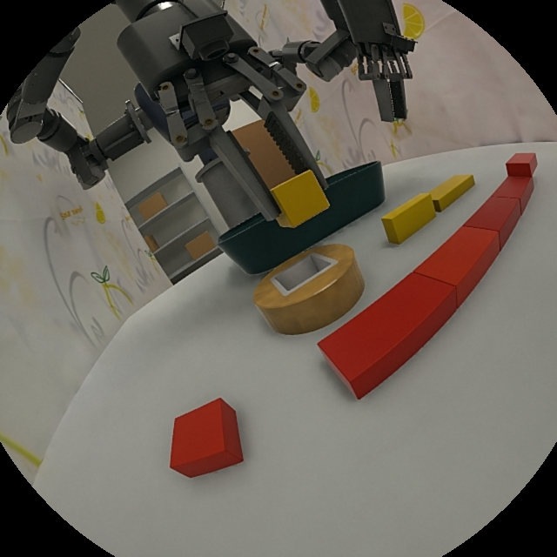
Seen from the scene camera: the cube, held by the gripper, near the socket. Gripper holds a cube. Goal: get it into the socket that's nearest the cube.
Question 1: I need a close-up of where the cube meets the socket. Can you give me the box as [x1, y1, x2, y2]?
[210, 160, 370, 320]
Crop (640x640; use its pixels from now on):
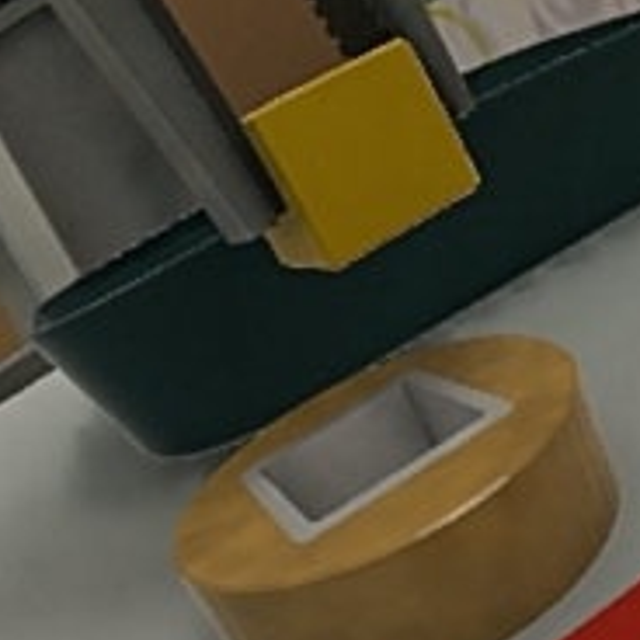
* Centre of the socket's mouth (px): [364, 443]
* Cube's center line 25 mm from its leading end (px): [306, 98]
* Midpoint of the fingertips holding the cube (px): [344, 164]
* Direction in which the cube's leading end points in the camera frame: [0.48, 0.81, 0.34]
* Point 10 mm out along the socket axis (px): [337, 392]
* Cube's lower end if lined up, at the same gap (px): [284, 292]
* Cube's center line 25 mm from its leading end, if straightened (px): [309, 96]
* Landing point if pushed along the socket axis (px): [447, 371]
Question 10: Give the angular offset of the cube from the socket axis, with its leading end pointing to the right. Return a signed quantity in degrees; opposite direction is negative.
1
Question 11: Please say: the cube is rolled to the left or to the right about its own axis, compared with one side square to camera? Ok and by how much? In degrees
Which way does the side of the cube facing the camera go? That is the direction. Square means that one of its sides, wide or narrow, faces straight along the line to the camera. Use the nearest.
Right, 19 deg
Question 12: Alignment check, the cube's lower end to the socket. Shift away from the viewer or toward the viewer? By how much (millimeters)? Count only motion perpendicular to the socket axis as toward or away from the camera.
Toward, 13.9 mm
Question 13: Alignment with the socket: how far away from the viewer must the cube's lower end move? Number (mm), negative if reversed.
-13.9
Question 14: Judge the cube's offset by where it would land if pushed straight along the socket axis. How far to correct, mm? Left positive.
18.1 mm
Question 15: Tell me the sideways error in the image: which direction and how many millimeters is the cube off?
Right, 18.1 mm
